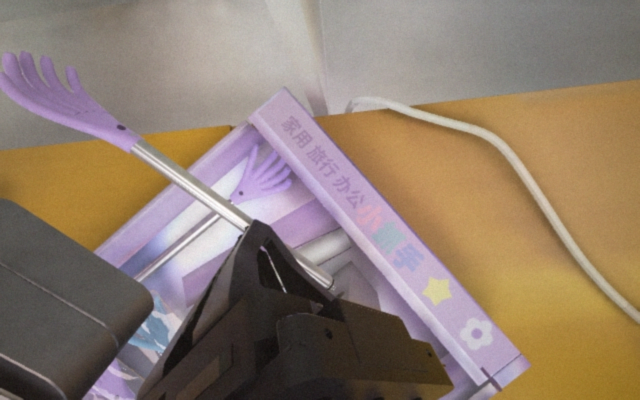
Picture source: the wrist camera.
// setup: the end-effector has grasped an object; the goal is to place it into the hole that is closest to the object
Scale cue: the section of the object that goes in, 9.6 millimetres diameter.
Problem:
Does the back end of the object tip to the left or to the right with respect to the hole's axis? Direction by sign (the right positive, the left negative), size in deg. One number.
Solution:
-15

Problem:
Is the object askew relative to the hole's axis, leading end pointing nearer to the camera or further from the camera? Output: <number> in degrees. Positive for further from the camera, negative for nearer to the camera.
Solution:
15
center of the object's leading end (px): x=335, y=288
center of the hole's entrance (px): x=338, y=297
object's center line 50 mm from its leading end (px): x=273, y=244
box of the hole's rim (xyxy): [331, 291, 344, 303]
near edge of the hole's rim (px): x=339, y=298
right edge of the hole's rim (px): x=344, y=291
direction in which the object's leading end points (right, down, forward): [0.76, 0.60, 0.23]
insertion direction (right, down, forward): [0.63, 0.78, -0.06]
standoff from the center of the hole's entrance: 5.3 mm
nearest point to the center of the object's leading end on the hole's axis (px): x=332, y=290
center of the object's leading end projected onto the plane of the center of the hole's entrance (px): x=340, y=294
